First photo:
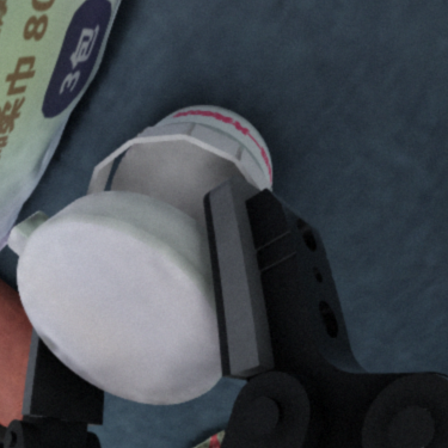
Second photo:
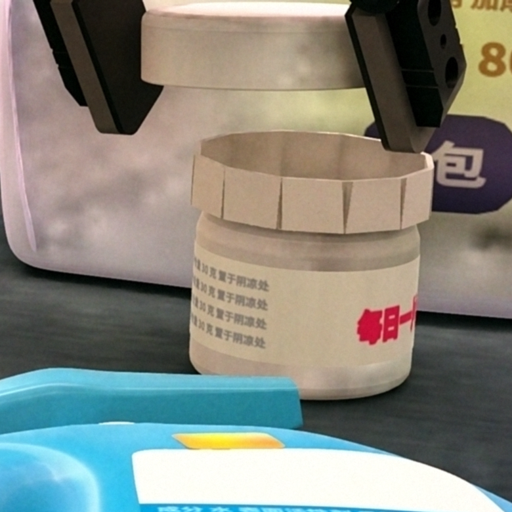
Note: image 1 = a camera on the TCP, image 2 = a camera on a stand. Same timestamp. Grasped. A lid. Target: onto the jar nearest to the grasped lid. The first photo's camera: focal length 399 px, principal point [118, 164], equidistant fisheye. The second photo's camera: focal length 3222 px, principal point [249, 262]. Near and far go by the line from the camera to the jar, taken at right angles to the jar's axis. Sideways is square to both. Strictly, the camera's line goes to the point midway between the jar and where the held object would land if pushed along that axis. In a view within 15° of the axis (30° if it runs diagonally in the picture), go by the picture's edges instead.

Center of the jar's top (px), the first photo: [172, 230]
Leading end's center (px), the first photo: [137, 291]
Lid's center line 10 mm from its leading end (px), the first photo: [117, 316]
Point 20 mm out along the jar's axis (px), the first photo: [147, 274]
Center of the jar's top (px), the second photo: [313, 154]
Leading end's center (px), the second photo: [268, 80]
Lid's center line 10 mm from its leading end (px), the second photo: [268, 31]
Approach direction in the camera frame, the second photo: [-0.06, 0.97, 0.24]
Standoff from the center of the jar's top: 15.1 mm
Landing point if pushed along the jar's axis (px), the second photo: [264, 151]
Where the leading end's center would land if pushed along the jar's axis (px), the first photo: [156, 258]
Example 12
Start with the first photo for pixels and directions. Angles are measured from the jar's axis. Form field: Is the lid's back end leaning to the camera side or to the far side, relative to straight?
The back end leans 3° to the far side.
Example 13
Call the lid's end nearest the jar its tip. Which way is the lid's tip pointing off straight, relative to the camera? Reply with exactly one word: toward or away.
toward
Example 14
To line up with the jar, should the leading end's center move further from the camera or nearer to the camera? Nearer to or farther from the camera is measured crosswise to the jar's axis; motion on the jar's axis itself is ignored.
Nearer
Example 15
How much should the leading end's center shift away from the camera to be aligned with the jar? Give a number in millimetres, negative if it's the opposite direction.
-10.3
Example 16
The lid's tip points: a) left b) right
b
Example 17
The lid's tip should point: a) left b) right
a
